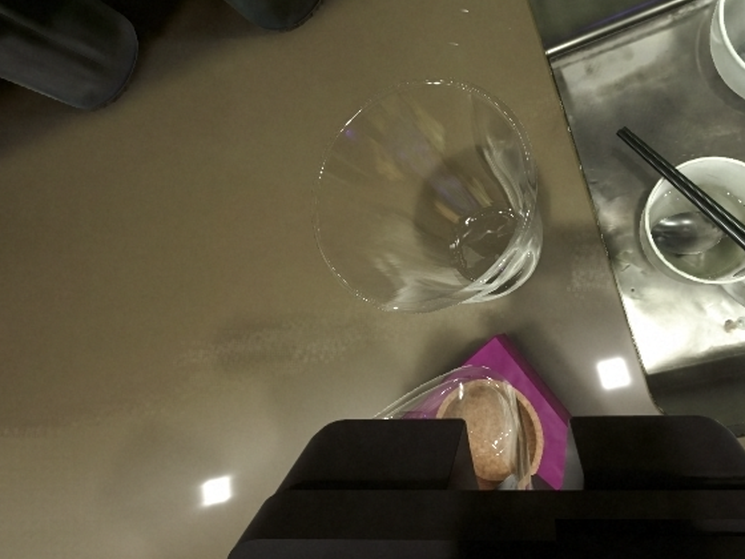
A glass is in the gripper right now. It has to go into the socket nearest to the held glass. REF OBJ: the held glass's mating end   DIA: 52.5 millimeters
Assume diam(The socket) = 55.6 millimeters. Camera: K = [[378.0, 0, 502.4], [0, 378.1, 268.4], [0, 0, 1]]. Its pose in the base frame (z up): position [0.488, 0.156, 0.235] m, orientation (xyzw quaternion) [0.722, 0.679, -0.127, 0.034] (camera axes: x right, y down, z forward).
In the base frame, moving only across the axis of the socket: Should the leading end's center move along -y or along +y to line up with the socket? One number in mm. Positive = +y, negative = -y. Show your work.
Move right ≈ 3.8 mm, along [0.05, 1.00, 0.00]
Move toward the bottom of the picture ≈ 19.5 mm, along [1.00, -0.05, 0.00]
y: 3.8 × 1.0 + 19.5 × -0.05 = 2.8 mm
=> 2.8
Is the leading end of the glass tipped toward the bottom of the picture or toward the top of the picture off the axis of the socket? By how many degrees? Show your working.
Leading end at x=477, y=403
10 mm back along its center line: x=472, y=413
If it were straight, that would be at x=471, y=407
The difference has a component of 5.8 px toward the bottom of the picture
At about 2.0 px/mm, that's 5.8 / 2.0 = 2.9 mm
Its back end leans asin(2.9 / 10) = 17° that way, so its leading end points toward the top of the picture
=> 17 degrees up
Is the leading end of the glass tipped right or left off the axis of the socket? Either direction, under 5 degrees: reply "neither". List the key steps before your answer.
Leading end at x=477, y=403
10 mm back along its center line: x=472, y=413
If it were straight, that would be at x=471, y=407
The difference has a component of 1.0 px right
At about 1.84 px/mm, that's 1.0 / 1.84 = 0.5 mm
Its back end leans asin(0.5 / 10) = 3° that way, so its leading end points left
=> neither
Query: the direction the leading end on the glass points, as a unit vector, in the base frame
[-0.29, -0.04, -0.96]
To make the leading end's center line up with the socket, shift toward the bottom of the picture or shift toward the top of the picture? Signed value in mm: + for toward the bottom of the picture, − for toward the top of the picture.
19.5
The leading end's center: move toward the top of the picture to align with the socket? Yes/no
No
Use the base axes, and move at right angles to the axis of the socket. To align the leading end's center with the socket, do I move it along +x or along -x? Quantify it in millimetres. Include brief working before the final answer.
Move right ≈ 3.8 mm, along [0.05, 1.00, 0.00]
Move toward the bottom of the picture ≈ 19.5 mm, along [1.00, -0.05, 0.00]
x: 3.8 × 0.05 + 19.5 × 1.0 = 19.7 mm
=> 19.7 mm +x
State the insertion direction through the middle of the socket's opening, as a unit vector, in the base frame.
[0.00, 0.00, -1.00]
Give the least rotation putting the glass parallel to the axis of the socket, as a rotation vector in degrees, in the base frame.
[2, -17, 0]
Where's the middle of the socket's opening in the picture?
x=486, y=437
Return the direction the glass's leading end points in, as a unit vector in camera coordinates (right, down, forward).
[0.17, -0.17, 0.97]
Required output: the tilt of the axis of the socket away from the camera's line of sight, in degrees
23
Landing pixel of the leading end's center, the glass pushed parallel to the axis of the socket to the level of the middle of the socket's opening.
x=480, y=400
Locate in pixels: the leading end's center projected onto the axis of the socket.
x=483, y=441
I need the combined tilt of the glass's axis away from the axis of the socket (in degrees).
17
